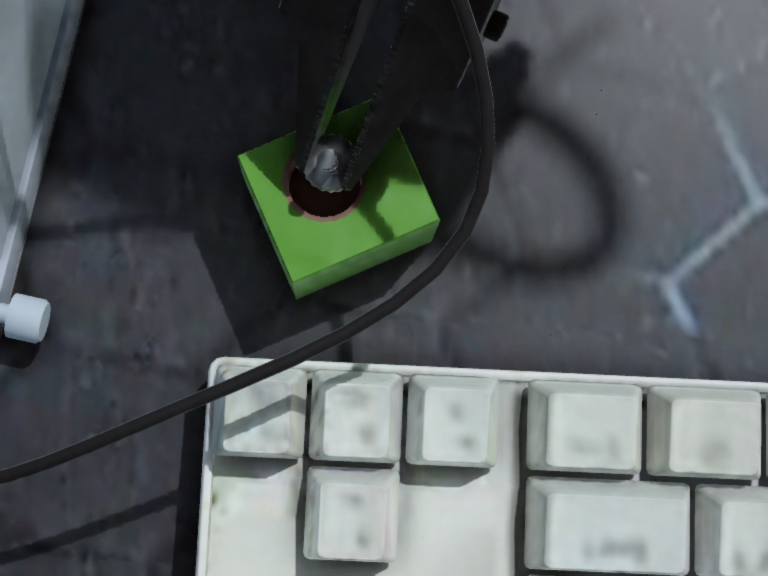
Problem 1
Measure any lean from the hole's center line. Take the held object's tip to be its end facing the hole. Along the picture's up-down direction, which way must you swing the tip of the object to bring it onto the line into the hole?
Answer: Downward
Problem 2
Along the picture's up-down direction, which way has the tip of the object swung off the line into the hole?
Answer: Upward
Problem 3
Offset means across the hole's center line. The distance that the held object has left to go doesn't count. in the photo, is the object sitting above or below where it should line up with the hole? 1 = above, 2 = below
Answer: 1
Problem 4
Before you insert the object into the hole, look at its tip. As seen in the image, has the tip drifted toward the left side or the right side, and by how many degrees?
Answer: The right side, 5 degrees
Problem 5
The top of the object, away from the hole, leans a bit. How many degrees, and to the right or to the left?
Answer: 5° to the left
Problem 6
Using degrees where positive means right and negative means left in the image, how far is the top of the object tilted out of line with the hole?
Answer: -5°
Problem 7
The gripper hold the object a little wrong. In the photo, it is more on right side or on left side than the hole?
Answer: Right side
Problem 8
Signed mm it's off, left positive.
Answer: -1.6 mm
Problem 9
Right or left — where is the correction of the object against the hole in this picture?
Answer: Left
